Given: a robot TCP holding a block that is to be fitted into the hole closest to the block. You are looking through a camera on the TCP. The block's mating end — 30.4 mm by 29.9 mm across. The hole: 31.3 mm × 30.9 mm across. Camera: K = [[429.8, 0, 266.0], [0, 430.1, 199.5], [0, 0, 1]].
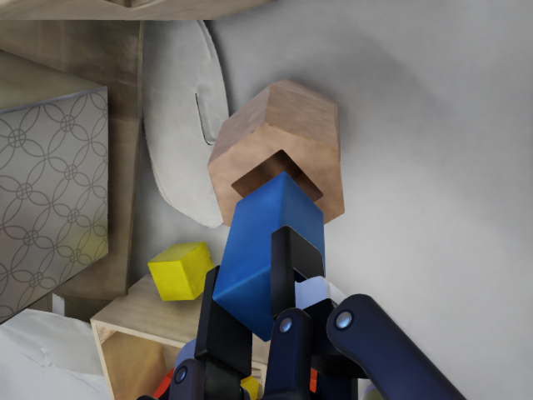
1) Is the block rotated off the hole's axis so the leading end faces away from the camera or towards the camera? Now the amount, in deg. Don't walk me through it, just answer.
1° towards
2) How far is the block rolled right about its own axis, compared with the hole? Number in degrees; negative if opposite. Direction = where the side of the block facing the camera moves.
0
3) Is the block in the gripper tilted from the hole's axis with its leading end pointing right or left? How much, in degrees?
1° right
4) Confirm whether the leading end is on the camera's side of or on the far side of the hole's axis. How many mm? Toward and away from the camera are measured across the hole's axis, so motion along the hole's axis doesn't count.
9 mm to the far side
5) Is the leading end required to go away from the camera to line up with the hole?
No
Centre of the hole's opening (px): (277, 190)
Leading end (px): (280, 208)
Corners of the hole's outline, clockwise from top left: (230, 185), (281, 147), (325, 195), (273, 228)
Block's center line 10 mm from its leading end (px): (278, 221)
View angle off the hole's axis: 33°
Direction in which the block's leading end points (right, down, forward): [0.08, -0.57, 0.82]
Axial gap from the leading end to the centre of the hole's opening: 1 mm
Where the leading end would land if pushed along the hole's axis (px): (280, 206)
